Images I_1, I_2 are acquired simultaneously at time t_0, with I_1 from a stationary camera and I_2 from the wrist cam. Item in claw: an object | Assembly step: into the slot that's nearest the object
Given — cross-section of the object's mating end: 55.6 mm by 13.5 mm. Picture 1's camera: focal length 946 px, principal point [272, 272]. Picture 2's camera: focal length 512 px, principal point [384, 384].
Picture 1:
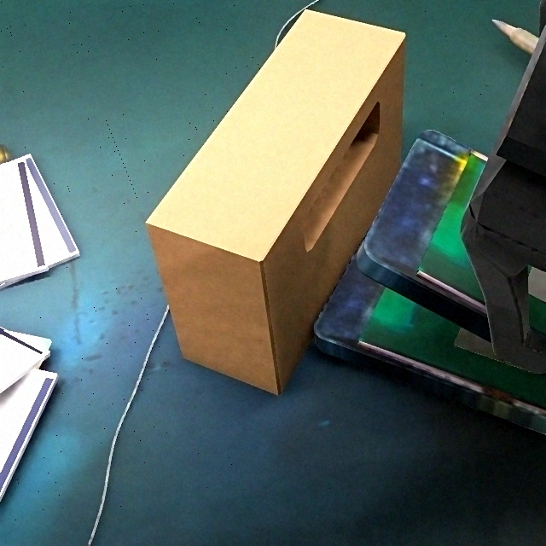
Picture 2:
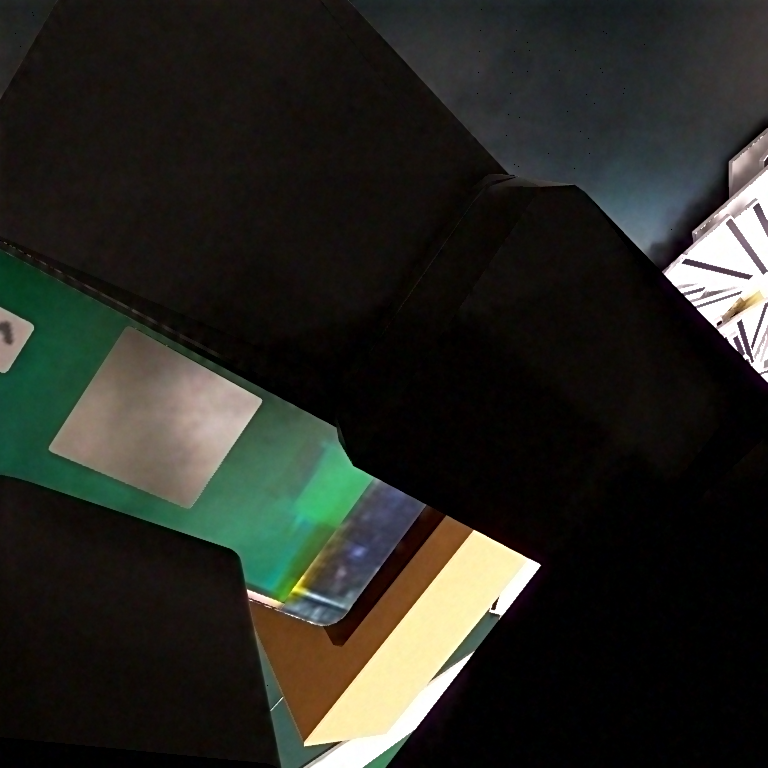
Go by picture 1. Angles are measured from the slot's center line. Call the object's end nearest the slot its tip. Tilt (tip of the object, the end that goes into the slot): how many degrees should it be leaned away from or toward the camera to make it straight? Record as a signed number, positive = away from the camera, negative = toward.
15.9°
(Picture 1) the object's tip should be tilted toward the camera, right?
no
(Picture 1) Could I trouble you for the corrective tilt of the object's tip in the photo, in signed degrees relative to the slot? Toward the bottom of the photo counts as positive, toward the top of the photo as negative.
+11.1°
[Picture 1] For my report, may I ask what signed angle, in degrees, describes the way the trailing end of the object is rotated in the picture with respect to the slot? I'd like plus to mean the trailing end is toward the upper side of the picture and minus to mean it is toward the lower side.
-11.1°
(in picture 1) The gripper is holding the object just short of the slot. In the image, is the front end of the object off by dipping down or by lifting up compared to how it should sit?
up
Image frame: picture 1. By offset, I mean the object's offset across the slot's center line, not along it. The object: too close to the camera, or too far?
Too close
